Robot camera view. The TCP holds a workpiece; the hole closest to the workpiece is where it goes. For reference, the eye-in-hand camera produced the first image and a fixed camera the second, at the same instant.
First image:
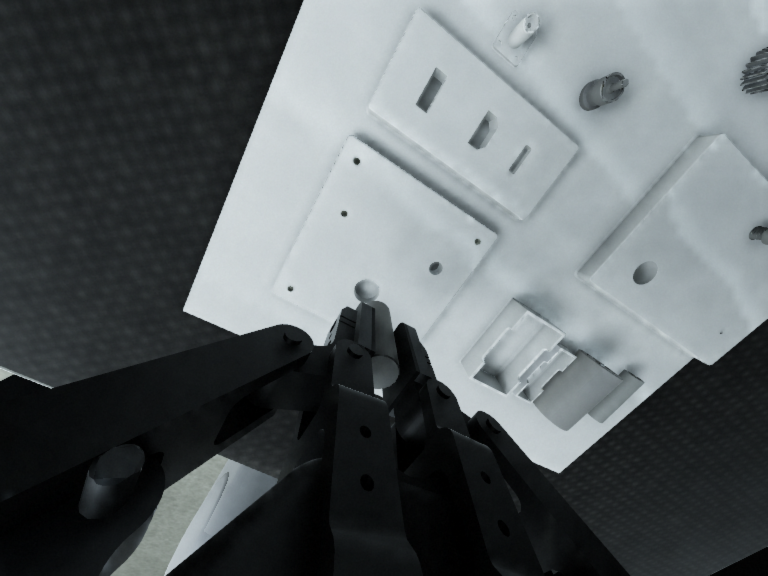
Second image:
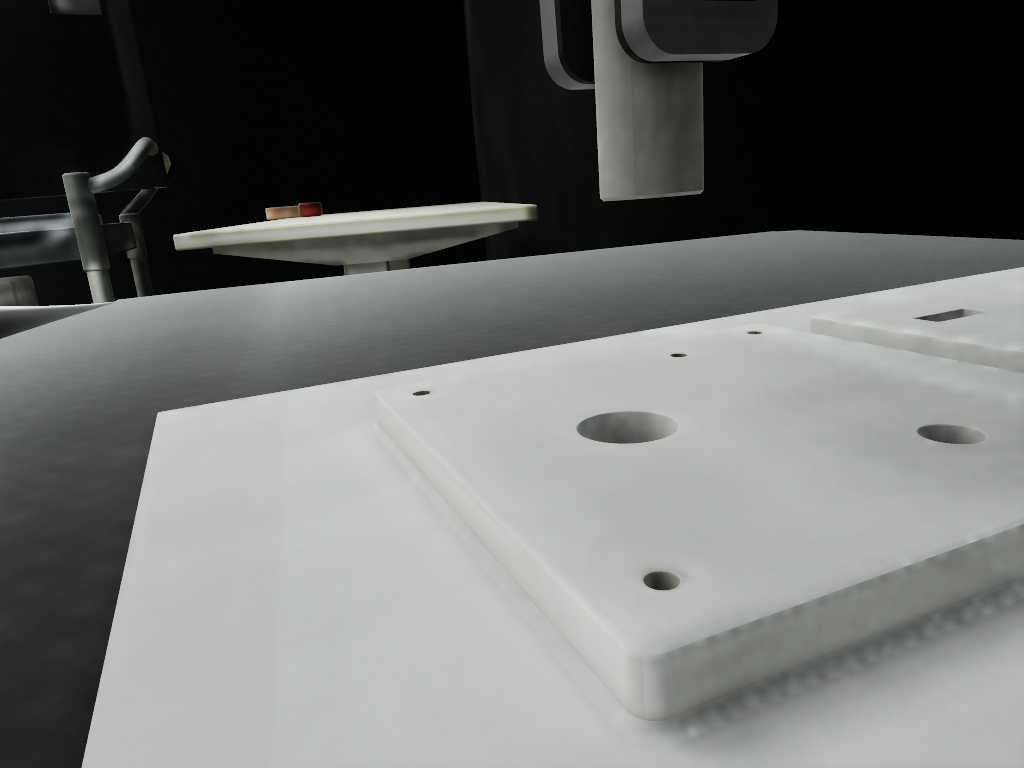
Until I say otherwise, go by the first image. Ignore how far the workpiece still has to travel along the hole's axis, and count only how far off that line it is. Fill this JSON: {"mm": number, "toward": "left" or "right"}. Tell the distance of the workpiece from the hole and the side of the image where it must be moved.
{"mm": 4.7, "toward": "left"}
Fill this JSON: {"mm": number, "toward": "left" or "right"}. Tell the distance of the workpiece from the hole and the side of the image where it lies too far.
{"mm": 4.7, "toward": "right"}
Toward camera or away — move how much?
2.1 mm away from the camera.
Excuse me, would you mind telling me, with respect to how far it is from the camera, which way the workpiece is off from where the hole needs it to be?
Too near the camera
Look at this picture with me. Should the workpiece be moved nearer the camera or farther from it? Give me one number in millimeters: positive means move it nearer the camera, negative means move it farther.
-2.1 mm
